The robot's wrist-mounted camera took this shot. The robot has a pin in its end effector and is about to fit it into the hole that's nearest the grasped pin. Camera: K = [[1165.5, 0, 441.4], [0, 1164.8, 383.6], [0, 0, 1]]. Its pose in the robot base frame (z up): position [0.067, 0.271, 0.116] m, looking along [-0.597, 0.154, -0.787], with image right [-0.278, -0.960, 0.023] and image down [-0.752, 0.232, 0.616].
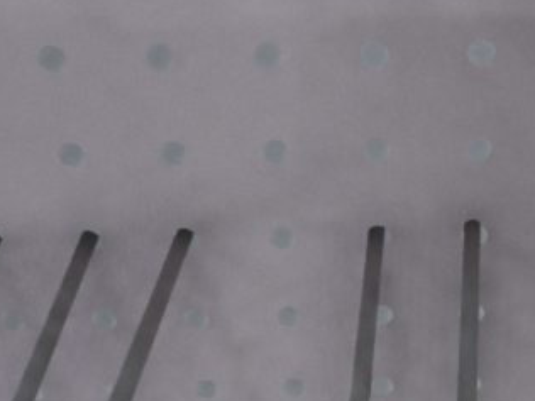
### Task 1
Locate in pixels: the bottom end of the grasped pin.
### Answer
[472, 223]
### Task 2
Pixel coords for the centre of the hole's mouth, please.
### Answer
[474, 234]
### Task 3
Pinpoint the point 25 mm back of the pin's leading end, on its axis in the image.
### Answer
[467, 378]
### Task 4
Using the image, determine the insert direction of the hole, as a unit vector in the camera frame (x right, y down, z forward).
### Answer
[-0.02, -0.62, 0.79]
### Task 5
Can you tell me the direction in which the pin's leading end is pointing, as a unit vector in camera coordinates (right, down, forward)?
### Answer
[0.04, -0.63, 0.77]
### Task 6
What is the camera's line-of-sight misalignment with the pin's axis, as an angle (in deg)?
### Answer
32 degrees
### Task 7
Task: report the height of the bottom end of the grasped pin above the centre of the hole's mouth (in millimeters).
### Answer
0 mm
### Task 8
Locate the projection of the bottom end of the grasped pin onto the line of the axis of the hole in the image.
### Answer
[474, 236]
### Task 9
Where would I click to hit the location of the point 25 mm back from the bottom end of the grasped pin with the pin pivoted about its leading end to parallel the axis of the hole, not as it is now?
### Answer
[485, 372]
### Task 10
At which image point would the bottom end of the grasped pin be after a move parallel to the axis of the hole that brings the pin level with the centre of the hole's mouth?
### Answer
[472, 221]
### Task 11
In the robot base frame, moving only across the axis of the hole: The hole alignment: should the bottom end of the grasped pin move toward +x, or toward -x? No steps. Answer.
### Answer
-x
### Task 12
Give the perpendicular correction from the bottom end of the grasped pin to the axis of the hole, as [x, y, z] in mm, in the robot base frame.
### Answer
[-1.6, 0.2, 0.0]
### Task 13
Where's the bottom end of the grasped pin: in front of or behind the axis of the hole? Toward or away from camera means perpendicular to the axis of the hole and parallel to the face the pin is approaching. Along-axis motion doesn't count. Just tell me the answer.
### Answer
in front
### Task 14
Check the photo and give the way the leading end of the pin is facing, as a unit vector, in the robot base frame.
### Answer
[0.01, -0.06, -1.00]
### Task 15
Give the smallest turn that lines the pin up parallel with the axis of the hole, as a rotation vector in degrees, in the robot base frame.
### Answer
[4, 0, 0]
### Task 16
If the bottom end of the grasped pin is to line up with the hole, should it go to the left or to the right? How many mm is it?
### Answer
0 mm
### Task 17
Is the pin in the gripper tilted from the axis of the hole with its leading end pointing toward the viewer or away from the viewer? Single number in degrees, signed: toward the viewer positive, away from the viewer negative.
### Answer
1
